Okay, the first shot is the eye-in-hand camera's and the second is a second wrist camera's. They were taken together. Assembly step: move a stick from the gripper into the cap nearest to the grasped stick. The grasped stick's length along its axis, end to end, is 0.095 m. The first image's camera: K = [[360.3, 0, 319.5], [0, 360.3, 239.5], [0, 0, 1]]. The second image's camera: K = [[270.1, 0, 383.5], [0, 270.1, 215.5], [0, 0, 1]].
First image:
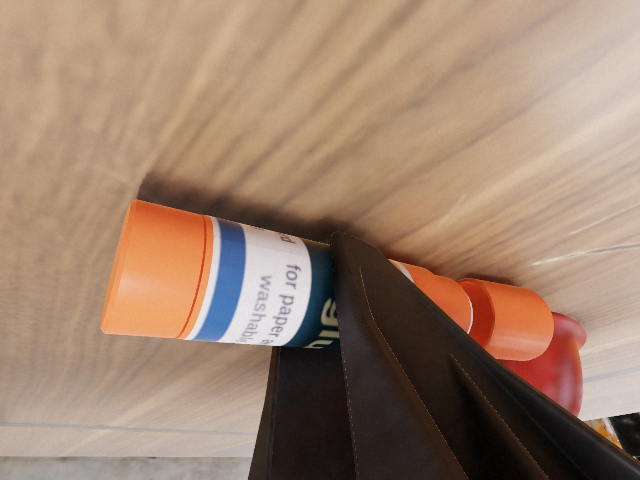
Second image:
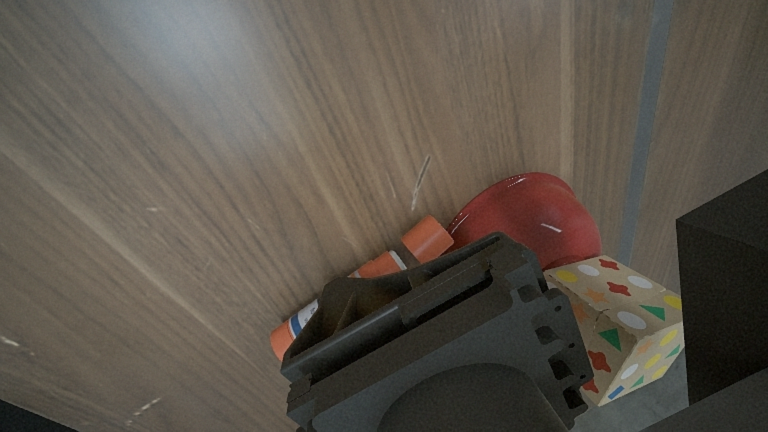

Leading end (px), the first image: (446, 314)
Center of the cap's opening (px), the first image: (464, 316)
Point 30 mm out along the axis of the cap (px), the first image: (388, 306)
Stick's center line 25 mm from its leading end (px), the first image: (388, 305)
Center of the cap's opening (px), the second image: (413, 252)
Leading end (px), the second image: (401, 261)
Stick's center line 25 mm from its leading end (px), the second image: (371, 283)
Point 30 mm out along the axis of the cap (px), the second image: (380, 280)
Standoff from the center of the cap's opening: 10.0 mm
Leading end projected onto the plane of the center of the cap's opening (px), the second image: (412, 252)
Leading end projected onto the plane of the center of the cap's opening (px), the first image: (470, 317)
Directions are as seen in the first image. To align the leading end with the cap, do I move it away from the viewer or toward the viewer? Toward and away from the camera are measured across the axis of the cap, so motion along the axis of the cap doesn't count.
Away
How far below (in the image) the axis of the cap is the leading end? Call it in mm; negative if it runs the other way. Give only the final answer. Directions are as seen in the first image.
0.2
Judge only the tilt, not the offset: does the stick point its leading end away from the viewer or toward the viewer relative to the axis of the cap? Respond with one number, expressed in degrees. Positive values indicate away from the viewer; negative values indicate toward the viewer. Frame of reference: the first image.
11.1
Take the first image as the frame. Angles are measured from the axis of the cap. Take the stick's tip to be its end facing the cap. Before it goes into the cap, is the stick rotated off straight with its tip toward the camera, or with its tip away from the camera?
It's rotated with its tip away from the camera.
